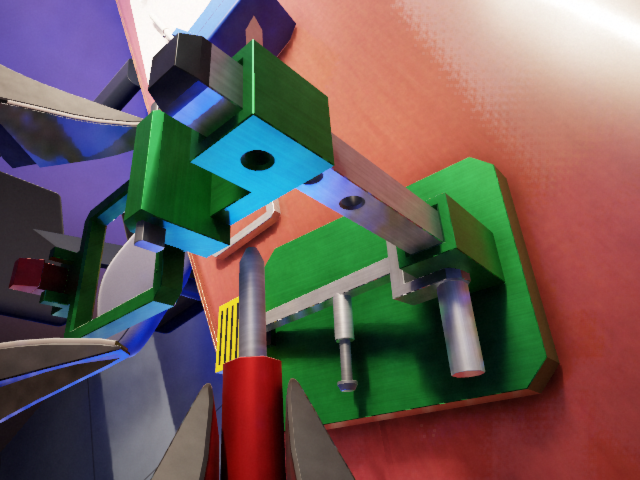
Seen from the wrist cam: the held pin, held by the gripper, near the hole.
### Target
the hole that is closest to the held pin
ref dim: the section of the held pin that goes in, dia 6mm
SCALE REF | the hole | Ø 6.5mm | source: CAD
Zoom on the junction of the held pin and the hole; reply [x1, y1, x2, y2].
[110, 110, 440, 440]
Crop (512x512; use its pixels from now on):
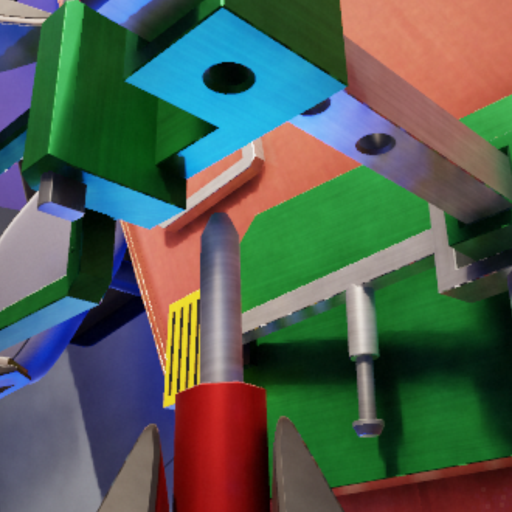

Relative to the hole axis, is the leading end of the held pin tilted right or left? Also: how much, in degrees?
0°

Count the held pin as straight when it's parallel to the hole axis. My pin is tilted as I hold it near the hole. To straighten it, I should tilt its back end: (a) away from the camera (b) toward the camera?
a

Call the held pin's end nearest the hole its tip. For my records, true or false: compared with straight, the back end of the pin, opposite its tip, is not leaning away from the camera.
True

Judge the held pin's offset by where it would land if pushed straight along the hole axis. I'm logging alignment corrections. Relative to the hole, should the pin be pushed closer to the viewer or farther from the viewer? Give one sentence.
It should be pushed closer to the viewer.

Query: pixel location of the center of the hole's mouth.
(228, 77)

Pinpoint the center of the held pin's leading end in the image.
(219, 215)

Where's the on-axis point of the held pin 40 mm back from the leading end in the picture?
(222, 479)

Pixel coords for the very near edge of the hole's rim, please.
(228, 64)

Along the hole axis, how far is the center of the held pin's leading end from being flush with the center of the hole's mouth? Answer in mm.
21 mm

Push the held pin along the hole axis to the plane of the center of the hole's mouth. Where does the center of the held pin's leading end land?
(219, 105)

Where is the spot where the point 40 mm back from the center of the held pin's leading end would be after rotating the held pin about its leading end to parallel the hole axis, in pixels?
(221, 484)

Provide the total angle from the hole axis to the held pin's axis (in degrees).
5°
